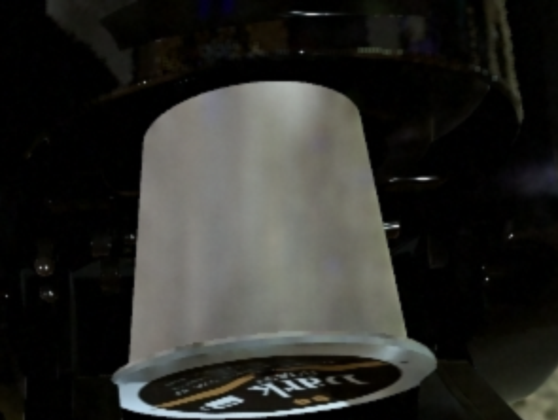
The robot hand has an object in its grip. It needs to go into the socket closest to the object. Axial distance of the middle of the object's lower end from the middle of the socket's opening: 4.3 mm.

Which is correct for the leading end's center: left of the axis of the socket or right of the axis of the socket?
Left

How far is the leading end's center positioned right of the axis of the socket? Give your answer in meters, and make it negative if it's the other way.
-0.0020

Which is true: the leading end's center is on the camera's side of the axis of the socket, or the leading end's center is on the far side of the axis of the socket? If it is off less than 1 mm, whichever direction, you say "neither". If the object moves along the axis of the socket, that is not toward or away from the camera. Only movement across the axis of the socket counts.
Camera's side

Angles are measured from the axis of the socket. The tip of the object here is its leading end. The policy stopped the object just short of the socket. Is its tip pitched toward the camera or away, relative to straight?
Its tip is pitched away from the camera.

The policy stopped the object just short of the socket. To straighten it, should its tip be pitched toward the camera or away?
Its tip should be pitched toward the camera.
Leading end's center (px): (249, 136)
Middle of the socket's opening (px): (263, 169)
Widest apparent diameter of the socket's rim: 243 px
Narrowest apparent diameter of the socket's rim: 81 px
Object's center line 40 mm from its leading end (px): (266, 368)
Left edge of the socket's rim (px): (144, 182)
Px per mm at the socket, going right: 5.2
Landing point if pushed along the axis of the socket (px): (248, 111)
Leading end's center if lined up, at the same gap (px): (264, 190)
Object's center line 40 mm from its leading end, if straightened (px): (264, 372)
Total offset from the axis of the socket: 0.0296 m
